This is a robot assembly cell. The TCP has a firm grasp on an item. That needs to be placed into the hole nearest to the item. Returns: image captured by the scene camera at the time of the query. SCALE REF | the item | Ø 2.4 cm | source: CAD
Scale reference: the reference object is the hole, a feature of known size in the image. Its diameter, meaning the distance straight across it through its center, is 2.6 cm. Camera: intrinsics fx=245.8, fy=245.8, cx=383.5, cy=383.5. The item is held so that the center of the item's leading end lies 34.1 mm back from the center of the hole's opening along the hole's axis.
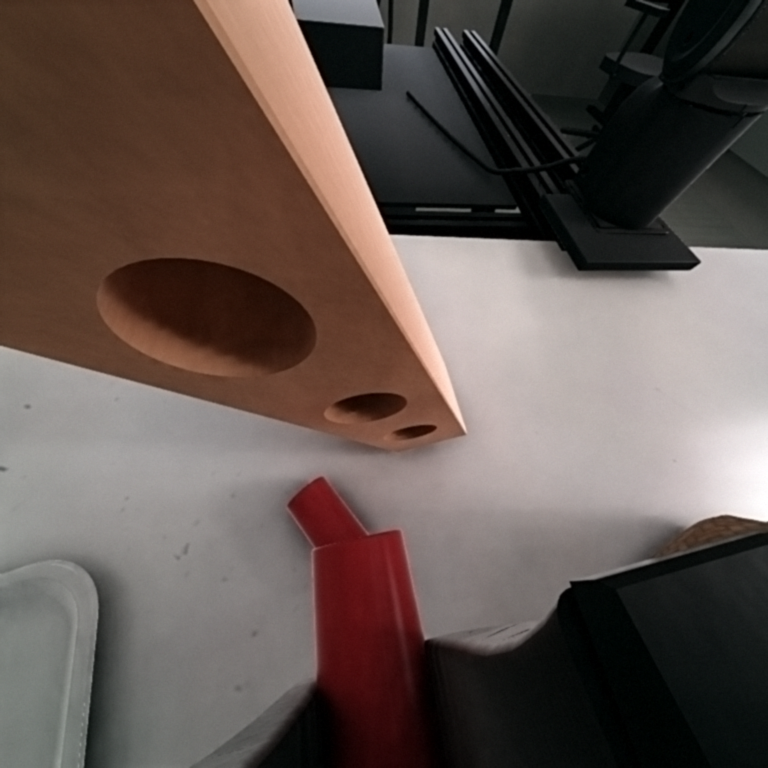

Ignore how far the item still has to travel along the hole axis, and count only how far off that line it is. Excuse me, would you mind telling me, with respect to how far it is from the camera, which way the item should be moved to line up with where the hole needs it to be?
Nearer the camera
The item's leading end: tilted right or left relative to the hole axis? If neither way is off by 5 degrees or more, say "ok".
ok
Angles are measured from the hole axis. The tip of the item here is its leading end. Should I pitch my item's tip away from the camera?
No.
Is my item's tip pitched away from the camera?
Yes.
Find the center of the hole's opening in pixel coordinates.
[366, 410]
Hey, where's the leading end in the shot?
[358, 538]
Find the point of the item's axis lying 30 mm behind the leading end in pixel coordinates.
[379, 708]
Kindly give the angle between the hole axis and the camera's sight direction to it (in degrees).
70.5 degrees
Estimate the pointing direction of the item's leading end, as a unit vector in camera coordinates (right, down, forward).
[-0.20, -0.83, 0.52]
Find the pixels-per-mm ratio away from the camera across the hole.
1.1
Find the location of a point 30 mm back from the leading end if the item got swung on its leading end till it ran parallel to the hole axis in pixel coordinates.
[375, 698]
